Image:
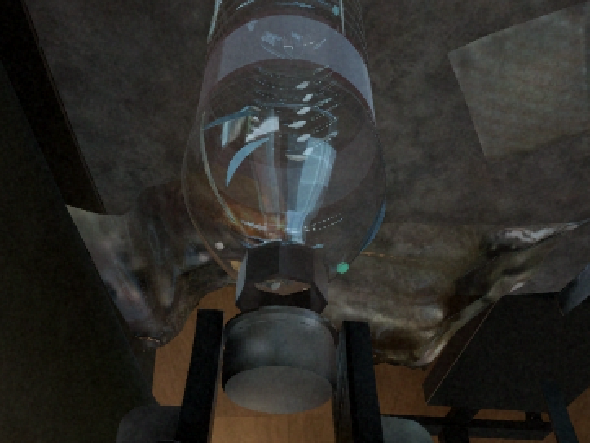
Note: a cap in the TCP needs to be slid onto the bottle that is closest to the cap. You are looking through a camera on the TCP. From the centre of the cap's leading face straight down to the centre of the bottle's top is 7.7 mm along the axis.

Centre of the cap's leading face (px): (280, 337)
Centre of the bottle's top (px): (281, 304)
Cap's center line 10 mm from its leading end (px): (279, 371)
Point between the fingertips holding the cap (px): (280, 336)
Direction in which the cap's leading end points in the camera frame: [0.01, -0.83, 0.56]
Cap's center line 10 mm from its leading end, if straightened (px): (279, 370)
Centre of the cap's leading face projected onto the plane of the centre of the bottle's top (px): (281, 313)
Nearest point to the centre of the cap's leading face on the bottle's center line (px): (280, 327)
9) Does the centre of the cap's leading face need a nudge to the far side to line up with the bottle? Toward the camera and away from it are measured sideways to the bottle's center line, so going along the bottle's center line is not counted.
No
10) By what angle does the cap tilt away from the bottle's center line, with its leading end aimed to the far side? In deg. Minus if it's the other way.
-4
